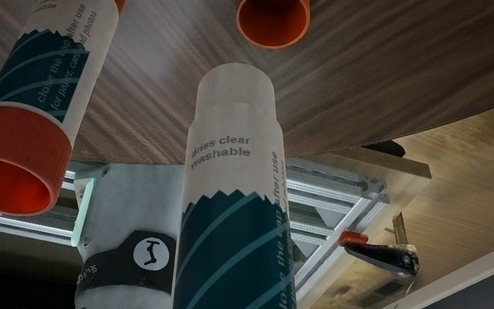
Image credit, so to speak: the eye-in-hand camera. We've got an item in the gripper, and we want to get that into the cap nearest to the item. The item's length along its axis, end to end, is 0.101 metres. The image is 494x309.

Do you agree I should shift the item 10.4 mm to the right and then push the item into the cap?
Not yet. Tilt the item's back end 3° to the left and 5° away from the viewer, pivoting on its leading end. Then make that move, and push it straight in.
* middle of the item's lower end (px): (236, 86)
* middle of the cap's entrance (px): (272, 19)
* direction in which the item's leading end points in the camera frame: [-0.01, -0.72, 0.69]
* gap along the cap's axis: 35.6 mm
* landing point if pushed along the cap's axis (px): (243, 17)
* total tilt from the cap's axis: 6°
